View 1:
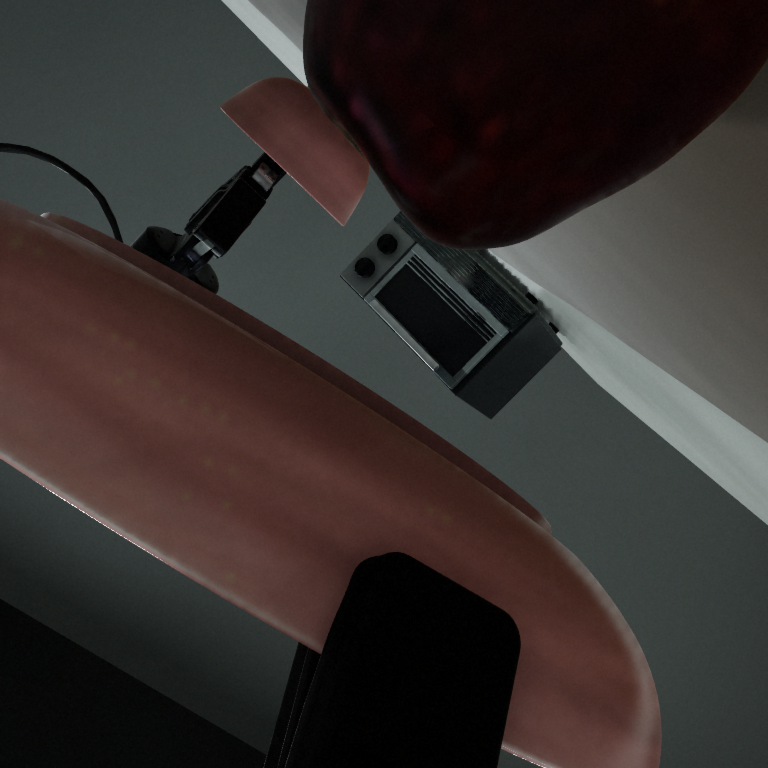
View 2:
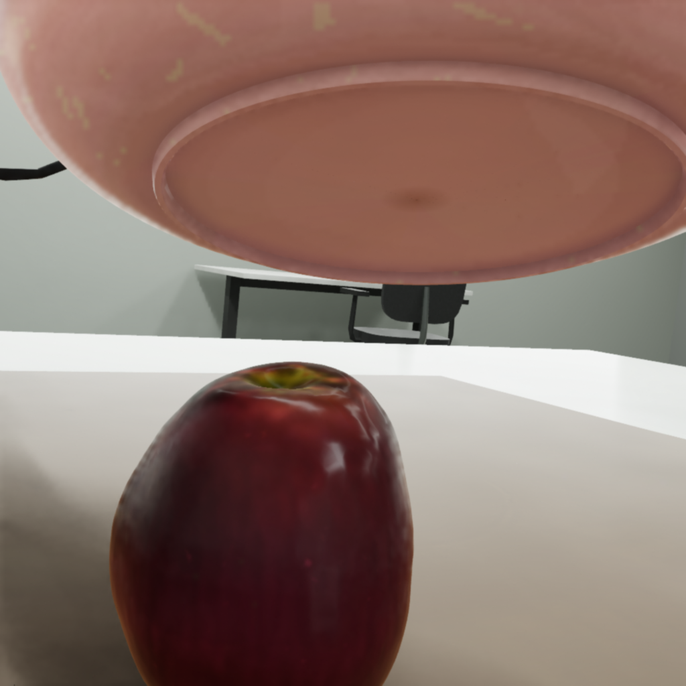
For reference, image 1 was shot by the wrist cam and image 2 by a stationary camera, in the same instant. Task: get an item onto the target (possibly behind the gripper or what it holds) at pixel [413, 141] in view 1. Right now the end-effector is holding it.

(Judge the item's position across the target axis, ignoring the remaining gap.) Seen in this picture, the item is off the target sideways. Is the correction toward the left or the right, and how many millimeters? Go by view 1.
Toward the left, 16.5 mm
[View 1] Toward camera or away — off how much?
18.2 mm away from the camera.
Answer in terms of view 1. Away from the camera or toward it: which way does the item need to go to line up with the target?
toward
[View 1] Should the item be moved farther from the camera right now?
No
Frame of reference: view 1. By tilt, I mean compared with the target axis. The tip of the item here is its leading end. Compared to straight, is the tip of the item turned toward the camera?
No
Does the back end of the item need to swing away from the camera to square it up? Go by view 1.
Yes
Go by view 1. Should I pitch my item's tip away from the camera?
No.
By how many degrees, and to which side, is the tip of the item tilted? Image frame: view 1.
11° to the left
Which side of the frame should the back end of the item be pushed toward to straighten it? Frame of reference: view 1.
Left
